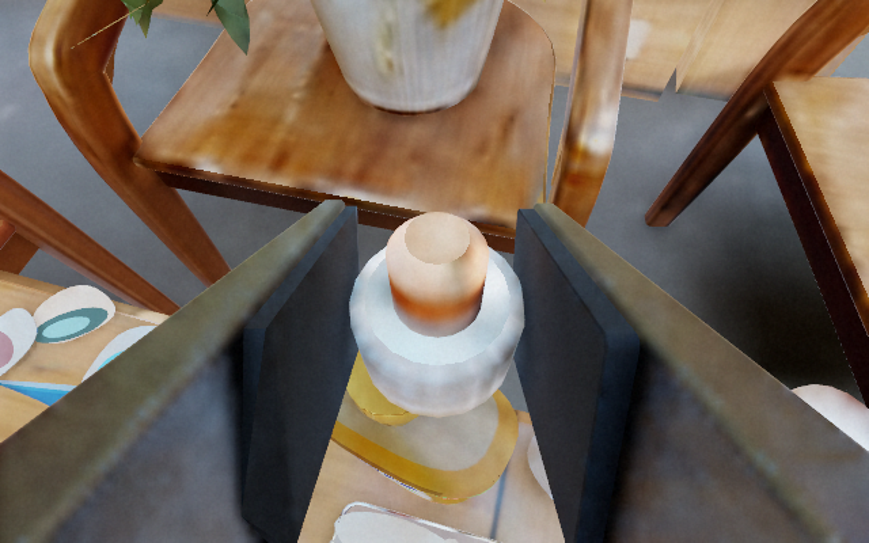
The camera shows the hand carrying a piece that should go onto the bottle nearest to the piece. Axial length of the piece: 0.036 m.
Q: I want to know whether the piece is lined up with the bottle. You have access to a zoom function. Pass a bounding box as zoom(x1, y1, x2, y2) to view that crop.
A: zoom(210, 183, 570, 543)
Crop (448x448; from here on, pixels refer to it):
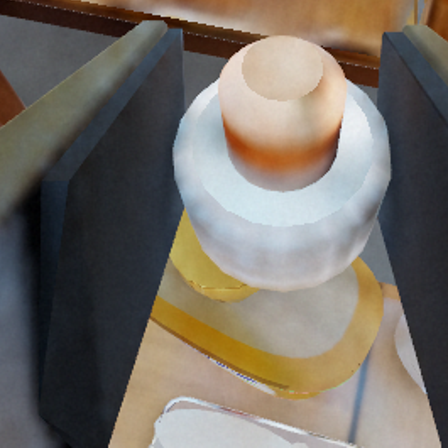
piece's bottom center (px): (282,197)

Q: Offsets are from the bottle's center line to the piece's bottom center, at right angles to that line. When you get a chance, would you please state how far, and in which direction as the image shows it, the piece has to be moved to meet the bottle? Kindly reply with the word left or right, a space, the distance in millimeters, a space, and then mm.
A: left 12.2 mm

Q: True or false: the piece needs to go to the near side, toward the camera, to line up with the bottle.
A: False

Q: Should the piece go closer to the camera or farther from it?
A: Farther

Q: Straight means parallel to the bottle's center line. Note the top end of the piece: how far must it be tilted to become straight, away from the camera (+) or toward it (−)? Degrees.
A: -5°

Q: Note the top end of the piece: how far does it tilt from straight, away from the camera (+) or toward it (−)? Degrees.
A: 5°
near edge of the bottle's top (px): (233,287)
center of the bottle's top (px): (222,229)
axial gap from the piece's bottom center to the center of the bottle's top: 31.7 mm
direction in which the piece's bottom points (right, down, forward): [0.01, 0.54, 0.84]
